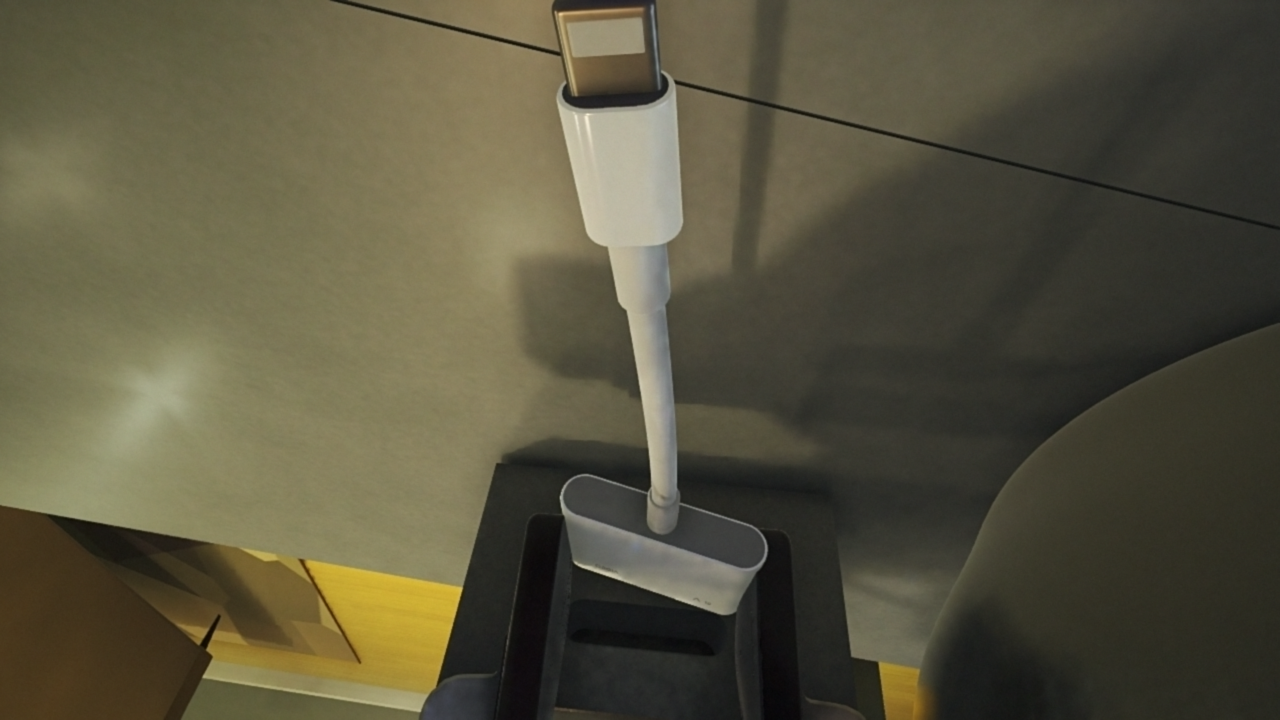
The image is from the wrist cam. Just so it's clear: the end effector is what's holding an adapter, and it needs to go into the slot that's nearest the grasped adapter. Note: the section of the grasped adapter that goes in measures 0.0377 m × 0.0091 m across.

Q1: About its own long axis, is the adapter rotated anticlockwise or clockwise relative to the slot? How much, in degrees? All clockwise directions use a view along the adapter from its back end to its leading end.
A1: Clockwise, 13°

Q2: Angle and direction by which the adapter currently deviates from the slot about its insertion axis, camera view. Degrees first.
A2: 13° clockwise

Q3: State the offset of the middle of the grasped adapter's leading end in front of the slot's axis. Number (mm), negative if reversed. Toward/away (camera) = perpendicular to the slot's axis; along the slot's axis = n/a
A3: -3.0

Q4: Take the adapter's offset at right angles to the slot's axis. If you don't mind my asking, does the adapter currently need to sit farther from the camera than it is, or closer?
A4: closer

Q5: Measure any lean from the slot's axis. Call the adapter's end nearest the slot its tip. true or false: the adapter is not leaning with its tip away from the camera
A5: false

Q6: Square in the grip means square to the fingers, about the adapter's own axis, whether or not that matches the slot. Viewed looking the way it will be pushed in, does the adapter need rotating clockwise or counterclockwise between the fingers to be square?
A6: counterclockwise

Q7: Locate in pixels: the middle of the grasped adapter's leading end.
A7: (654, 570)

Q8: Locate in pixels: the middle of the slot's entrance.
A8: (645, 626)

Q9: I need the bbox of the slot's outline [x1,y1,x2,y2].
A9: [562, 598, 727, 656]

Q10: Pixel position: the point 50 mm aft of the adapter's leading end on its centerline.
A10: (673, 450)

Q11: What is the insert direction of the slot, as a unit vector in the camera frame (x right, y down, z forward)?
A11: [-0.05, 0.65, 0.75]

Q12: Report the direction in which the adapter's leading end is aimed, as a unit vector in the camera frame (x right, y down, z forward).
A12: [-0.04, 0.61, 0.79]

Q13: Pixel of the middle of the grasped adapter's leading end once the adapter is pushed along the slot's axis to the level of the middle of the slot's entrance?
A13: (647, 614)

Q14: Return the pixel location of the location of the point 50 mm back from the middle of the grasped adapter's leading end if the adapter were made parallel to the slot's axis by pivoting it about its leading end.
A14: (675, 434)
